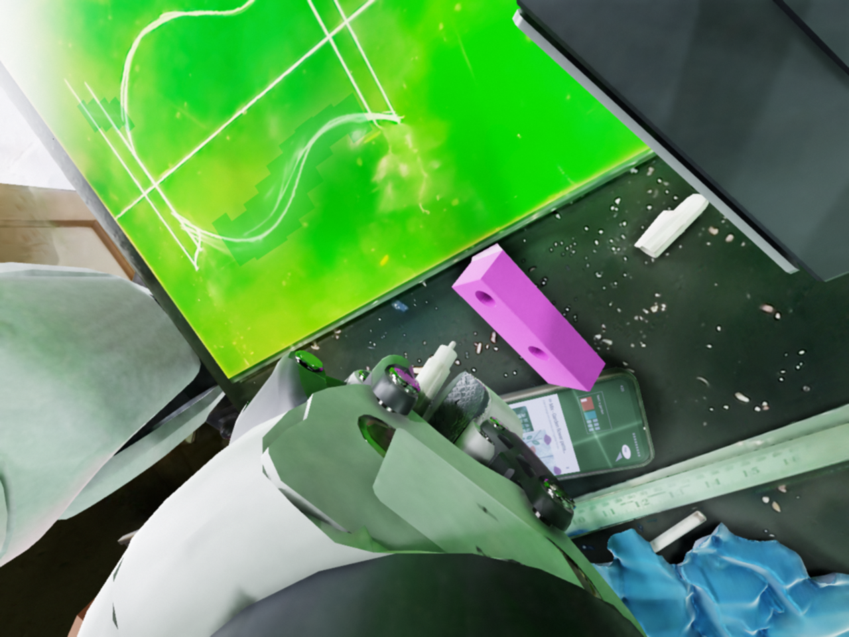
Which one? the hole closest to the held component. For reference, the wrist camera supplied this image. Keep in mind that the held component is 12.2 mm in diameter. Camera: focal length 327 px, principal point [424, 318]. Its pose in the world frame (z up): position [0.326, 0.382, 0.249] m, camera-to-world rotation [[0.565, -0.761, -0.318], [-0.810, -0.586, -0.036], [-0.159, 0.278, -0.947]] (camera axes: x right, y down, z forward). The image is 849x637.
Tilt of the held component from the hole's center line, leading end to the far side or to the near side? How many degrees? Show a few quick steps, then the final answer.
If it were straight, the held component would be seen about 74° from end-on
It's seen about 66° from end-on
Its back end leans 74 - 66 = 8° to the near side, so its leading end points to the far side
Final answer: Far side, 8°

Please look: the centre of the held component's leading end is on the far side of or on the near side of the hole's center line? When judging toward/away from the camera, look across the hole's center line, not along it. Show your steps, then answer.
Leading end at [454, 341], hole at [485, 299]
Gap along the axis ≈ 29.9 mm
Pushed straight in, it lands at [487, 298]
Its miss has a component of 1.8 px to the near side
Scale that way ≈ 0.8 px/mm
Offset = 1.8 / 0.8 = 2.2 mm
Final answer: Near side

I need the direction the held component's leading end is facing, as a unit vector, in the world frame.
[0.73, -0.01, -0.68]

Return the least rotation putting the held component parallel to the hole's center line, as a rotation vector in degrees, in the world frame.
[-2, -9, -2]

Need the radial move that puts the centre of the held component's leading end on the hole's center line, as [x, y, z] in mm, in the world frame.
[-1.3, 0.0, -1.9]
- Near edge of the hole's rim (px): [488, 294]
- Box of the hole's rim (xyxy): [475, 290, 496, 307]
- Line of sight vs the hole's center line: 65°
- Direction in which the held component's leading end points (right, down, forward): [0.53, -0.74, 0.41]
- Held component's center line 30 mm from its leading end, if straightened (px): [418, 389]
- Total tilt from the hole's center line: 9°
